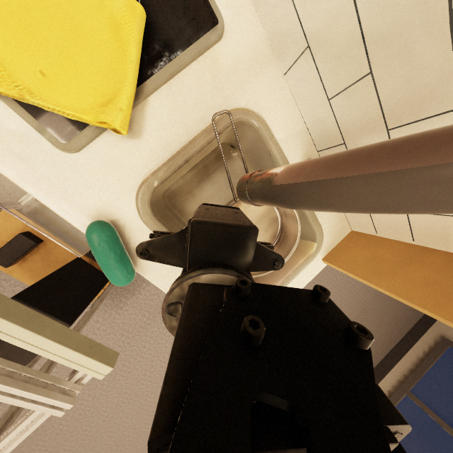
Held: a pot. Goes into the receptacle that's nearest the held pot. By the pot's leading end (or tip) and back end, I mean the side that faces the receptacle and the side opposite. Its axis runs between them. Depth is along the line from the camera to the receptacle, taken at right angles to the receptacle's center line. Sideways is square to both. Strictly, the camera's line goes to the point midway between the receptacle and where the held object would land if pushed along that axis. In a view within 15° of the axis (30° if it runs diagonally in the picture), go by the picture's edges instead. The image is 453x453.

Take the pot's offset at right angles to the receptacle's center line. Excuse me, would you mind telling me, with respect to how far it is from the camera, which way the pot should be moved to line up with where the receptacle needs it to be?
Farther from the camera
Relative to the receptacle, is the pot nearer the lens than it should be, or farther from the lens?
Nearer
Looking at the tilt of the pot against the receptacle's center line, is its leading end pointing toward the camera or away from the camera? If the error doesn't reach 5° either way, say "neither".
neither
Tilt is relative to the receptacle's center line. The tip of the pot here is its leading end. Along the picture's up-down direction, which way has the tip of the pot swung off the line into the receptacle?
Upward
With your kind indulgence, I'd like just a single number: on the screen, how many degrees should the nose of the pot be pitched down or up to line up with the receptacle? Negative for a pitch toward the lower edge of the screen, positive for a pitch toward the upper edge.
-8.4°
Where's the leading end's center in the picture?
(248, 229)
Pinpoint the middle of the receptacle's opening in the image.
(251, 227)
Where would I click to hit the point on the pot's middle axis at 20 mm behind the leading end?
(254, 235)
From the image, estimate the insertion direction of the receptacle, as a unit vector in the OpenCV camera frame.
[-0.28, -0.22, 0.94]
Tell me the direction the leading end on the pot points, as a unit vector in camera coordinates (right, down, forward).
[-0.18, -0.33, 0.93]
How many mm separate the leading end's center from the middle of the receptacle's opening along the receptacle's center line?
Unclear from this far: roughly 7 to 27 mm. A closer look would help.
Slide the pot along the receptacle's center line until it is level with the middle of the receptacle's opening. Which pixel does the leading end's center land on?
(245, 227)
